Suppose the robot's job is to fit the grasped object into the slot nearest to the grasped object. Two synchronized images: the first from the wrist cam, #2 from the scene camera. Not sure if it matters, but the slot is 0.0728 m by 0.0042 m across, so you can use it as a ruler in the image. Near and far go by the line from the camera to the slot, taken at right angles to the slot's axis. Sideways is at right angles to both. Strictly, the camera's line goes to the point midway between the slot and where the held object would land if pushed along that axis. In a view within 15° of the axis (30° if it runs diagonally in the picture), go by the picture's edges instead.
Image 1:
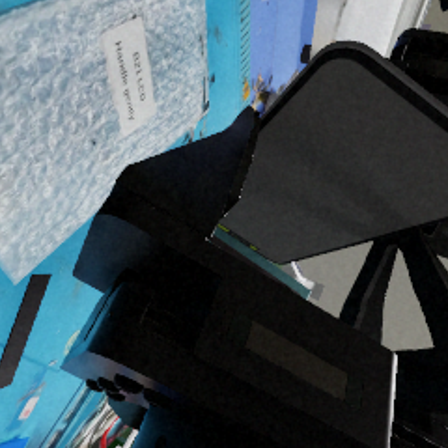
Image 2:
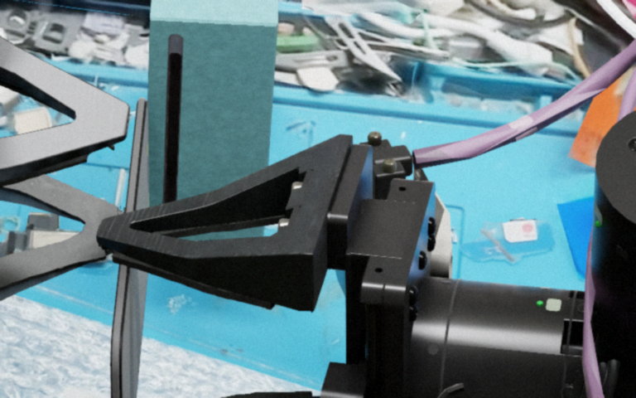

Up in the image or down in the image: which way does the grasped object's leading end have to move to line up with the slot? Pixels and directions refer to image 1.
down
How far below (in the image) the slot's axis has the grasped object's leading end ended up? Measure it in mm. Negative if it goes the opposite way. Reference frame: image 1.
-16.7
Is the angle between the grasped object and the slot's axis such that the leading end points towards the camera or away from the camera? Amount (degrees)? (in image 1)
towards, 1°
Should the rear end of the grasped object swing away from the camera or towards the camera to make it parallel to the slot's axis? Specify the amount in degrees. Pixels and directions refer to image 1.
towards, 1°
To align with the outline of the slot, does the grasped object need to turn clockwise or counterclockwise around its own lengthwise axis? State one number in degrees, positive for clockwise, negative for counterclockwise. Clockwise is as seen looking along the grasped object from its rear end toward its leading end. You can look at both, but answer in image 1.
2
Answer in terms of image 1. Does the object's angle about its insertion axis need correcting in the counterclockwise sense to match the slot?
No.
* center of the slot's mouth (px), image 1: (243, 259)
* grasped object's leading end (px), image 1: (233, 235)
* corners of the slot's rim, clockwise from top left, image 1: (197, 224), (291, 288), (288, 294), (194, 229)
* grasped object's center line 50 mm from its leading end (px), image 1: (271, 213)
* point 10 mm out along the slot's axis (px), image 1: (250, 257)
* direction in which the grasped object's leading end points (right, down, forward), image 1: [-0.31, 0.24, 0.92]
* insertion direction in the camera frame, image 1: [-0.29, 0.24, 0.92]
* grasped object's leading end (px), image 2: (144, 173)
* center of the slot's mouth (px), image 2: (172, 141)
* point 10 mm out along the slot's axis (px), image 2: (171, 157)
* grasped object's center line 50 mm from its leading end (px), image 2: (135, 256)
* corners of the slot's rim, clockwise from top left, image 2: (169, 52), (181, 53), (174, 225), (163, 225)
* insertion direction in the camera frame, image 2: [-0.01, -0.58, 0.81]
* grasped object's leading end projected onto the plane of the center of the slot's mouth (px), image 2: (144, 172)
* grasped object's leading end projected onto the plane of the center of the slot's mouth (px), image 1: (232, 235)
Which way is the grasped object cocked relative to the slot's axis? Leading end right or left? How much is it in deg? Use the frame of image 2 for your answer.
right, 1°
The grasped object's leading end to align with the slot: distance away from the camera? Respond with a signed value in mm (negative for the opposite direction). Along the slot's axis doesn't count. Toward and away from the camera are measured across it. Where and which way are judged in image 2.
-14.2
